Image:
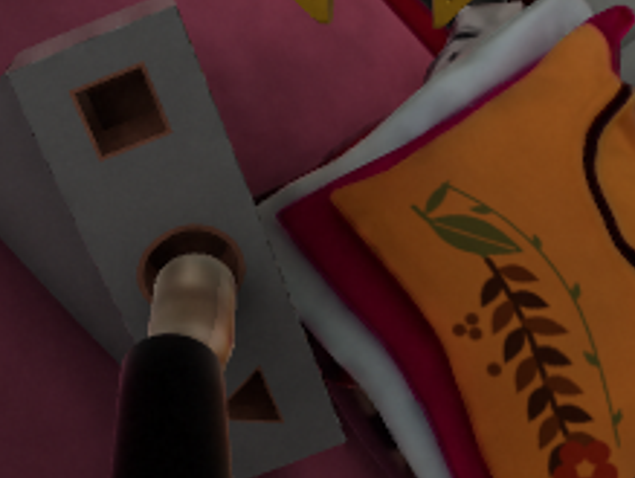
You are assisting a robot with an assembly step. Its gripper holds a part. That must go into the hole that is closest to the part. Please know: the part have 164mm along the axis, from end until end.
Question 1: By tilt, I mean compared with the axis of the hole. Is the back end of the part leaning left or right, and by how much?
Left, 5.1°
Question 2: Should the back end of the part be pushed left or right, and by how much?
Right, 5.1°
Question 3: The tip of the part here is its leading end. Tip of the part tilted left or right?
Right
